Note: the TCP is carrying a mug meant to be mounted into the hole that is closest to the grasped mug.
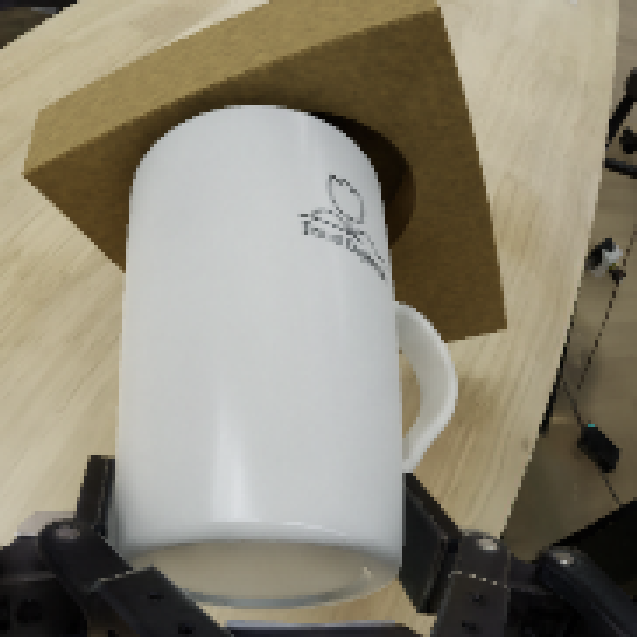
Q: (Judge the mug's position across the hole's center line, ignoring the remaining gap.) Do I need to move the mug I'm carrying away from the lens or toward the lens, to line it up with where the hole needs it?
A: I need to move it away from the lens.
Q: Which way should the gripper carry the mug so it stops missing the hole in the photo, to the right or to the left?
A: It should carry it to the right.
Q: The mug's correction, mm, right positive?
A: 13.7 mm
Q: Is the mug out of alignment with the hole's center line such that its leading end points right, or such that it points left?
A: Right
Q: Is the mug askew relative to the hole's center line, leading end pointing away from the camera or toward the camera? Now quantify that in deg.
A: Away, 3.8°
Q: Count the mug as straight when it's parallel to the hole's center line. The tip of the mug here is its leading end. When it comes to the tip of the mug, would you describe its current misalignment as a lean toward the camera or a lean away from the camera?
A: Away
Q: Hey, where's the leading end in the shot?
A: [256, 206]
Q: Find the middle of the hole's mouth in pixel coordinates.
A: [295, 207]
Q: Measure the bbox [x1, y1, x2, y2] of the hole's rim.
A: [172, 111, 416, 281]
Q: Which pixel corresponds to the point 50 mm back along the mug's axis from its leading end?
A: [259, 319]
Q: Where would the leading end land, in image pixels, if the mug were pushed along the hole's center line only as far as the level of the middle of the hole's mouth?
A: [255, 191]
